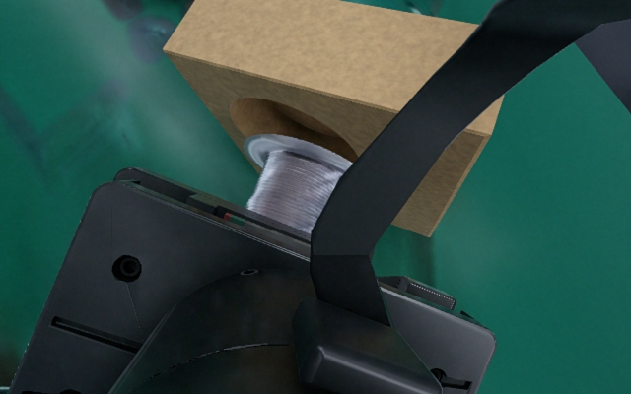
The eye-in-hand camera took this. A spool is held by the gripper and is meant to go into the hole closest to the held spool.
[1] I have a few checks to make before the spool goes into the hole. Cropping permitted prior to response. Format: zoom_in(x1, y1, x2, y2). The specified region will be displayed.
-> zoom_in(160, 20, 430, 290)
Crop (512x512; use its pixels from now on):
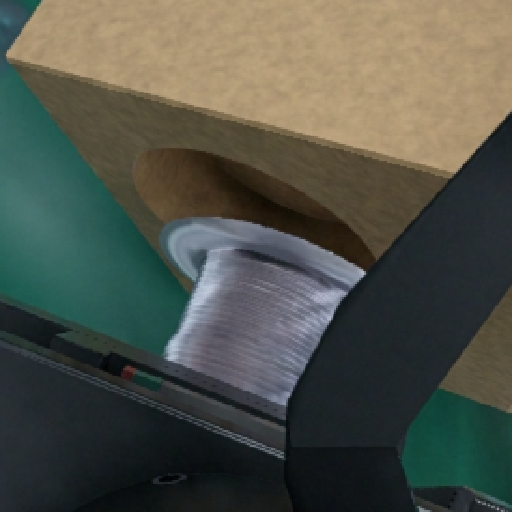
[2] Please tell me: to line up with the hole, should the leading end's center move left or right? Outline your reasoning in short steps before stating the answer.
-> Leading end at [280, 284], hole at [254, 234]
Gap along the axis ≈ 6.9 mm
Pushed straight in, it lands at [291, 262]
Its miss has a component of 45.4 px right
Scale that way ≈ 3.88 px/mm
Offset = 45.4 / 3.88 = 11.7 mm
Answer: left
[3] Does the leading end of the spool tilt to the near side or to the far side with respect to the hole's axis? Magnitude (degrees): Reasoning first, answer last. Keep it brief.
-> If it were straight, the spool would be seen about 71° from end-on
It's seen about 70° from end-on
Its back end leans 71 - 70 = 1° to the near side, so its leading end points to the far side
Answer: far side, 1°
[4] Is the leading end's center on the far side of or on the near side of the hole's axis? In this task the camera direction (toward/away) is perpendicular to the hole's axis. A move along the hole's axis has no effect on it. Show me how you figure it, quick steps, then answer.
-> Leading end at [280, 284], hole at [254, 234]
Gap along the axis ≈ 6.9 mm
Pushed straight in, it lands at [291, 262]
Its miss has a component of 8.7 px to the far side
Scale that way ≈ 1.41 px/mm
Offset = 8.7 / 1.41 = 6.2 mm
Answer: far side
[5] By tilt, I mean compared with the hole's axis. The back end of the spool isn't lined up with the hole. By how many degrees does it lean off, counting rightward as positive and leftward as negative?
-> +3°
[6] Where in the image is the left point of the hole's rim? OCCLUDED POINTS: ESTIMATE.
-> [131, 173]
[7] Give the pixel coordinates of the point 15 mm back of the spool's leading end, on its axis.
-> [260, 335]
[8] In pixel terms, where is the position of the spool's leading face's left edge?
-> [160, 232]
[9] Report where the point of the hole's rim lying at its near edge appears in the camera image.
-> [276, 175]
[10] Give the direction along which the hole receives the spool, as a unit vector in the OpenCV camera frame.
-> [0.40, -0.88, 0.26]
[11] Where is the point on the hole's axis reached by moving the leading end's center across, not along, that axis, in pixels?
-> [243, 257]
